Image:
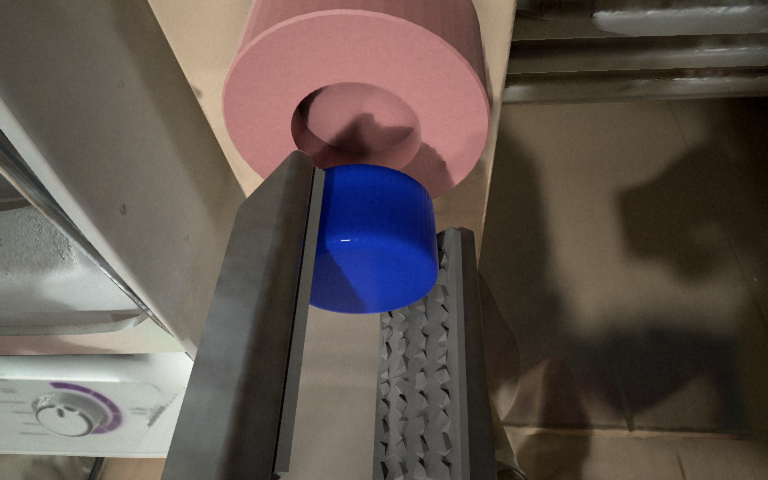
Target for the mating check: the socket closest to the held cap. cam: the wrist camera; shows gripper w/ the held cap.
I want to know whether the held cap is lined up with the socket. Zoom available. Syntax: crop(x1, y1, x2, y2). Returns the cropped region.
crop(210, 20, 540, 350)
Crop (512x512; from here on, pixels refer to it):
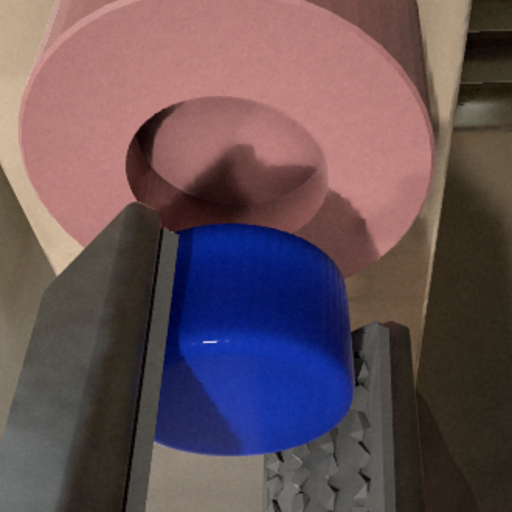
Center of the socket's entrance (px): (227, 179)
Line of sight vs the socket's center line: 44 deg
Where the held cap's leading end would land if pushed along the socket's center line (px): (243, 171)
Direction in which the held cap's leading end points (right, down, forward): [-0.03, -0.83, 0.55]
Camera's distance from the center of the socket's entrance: 12.2 cm
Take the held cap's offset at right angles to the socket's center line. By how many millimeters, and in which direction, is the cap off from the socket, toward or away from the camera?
2.2 mm toward the camera
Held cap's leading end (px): (232, 301)
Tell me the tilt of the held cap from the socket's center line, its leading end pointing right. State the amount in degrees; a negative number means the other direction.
-4
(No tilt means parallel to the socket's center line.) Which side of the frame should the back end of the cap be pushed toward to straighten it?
Left
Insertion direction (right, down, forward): [0.04, -0.83, 0.56]
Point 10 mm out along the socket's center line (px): (222, 226)
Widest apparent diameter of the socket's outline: 204 px
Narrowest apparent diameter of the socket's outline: 149 px
